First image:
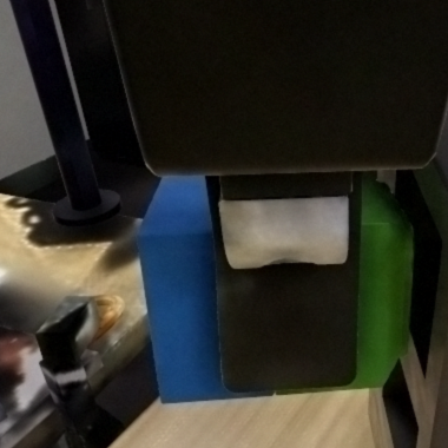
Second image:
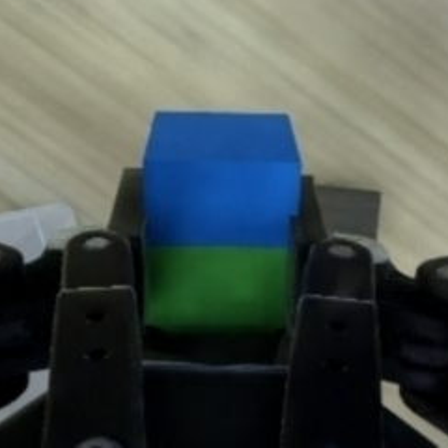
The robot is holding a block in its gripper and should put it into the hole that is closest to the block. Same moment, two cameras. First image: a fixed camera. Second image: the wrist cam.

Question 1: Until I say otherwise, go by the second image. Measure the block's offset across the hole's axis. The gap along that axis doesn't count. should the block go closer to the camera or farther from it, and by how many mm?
closer to the camera, 1.9 mm
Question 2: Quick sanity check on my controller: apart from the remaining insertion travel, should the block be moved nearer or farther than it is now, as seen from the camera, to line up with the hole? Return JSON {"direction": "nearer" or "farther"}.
{"direction": "nearer"}
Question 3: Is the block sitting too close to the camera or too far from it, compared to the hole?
Too far
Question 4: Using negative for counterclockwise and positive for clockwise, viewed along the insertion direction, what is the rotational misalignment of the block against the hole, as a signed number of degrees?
-14°
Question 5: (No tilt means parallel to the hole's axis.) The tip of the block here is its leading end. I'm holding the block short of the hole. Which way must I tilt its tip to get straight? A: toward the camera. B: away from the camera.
A
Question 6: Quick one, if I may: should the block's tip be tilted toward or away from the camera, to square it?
Toward
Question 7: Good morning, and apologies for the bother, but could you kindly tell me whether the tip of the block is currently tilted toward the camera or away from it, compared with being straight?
Away
